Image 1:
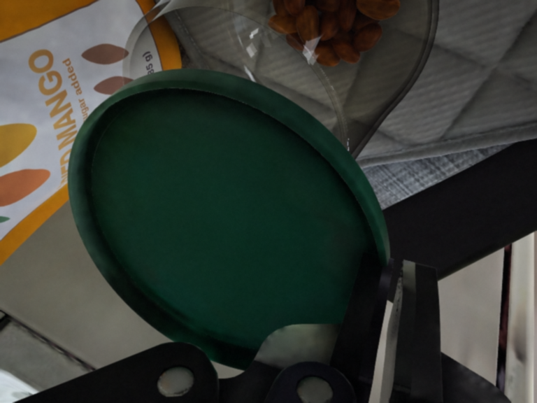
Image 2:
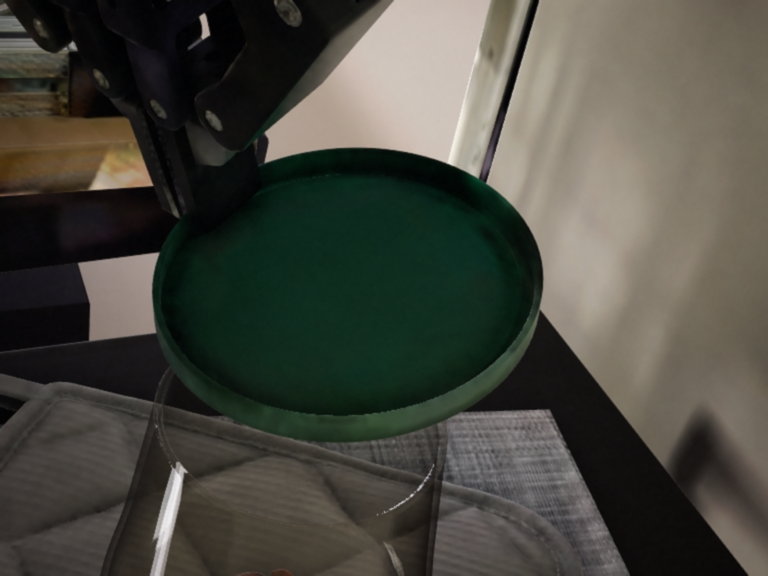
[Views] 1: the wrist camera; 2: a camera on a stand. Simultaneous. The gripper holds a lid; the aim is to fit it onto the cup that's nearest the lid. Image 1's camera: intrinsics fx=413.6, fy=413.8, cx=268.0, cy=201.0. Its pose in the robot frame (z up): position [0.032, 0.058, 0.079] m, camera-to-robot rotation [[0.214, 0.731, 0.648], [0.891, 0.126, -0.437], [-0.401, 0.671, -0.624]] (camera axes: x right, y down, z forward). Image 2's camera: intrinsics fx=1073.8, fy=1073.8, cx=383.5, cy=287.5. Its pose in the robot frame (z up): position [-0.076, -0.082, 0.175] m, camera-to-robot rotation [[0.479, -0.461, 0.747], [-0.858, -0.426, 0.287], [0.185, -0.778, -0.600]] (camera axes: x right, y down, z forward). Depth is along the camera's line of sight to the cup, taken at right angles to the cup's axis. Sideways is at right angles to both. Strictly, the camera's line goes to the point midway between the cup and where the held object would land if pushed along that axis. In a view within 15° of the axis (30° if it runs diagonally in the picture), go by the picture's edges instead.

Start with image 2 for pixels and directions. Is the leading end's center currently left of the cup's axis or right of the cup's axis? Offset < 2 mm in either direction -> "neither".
Right

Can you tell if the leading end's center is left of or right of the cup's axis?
Right

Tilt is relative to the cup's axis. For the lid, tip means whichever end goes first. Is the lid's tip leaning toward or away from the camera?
It's leaning away from the camera.

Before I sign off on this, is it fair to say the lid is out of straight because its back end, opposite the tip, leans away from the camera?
No

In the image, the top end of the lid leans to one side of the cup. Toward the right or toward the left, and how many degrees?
Toward the left, 9°

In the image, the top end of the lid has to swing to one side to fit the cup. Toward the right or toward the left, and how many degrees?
Toward the right, 9°

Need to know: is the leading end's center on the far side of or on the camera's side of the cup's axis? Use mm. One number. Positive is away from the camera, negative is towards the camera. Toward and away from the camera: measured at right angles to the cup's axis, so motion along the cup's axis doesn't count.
20

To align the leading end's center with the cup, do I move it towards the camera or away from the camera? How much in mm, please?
20 mm towards
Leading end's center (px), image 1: (220, 239)
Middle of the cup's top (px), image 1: (227, 128)
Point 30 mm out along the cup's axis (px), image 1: (168, 199)
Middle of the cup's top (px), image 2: (303, 413)
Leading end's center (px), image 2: (348, 288)
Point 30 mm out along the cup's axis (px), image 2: (323, 315)
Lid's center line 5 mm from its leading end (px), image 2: (348, 273)
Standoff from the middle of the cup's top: 24 mm
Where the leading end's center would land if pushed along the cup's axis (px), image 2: (332, 361)
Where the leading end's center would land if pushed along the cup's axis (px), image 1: (256, 183)
